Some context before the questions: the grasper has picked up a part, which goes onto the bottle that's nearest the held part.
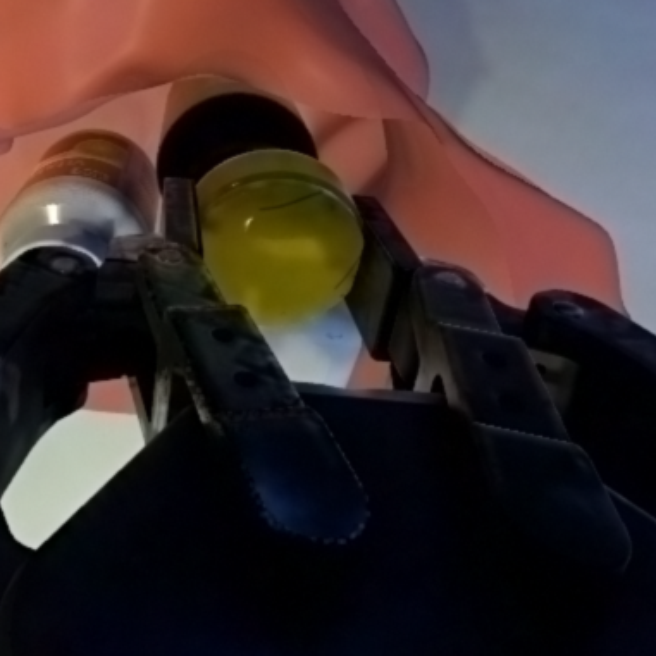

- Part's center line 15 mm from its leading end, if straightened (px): (273, 251)
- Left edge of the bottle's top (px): (184, 215)
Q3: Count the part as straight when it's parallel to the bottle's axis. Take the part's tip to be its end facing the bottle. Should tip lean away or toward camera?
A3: away
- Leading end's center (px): (267, 223)
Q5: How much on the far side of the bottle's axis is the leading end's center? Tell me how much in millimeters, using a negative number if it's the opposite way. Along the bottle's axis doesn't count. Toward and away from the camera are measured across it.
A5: -3.9
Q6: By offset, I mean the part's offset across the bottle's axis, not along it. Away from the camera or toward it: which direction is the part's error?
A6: Toward the camera.
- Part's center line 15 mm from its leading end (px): (275, 262)
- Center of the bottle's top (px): (241, 205)
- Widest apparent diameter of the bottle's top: 118 px
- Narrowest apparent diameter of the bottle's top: 107 px
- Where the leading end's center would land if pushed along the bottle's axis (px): (259, 188)
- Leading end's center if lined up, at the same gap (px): (247, 241)
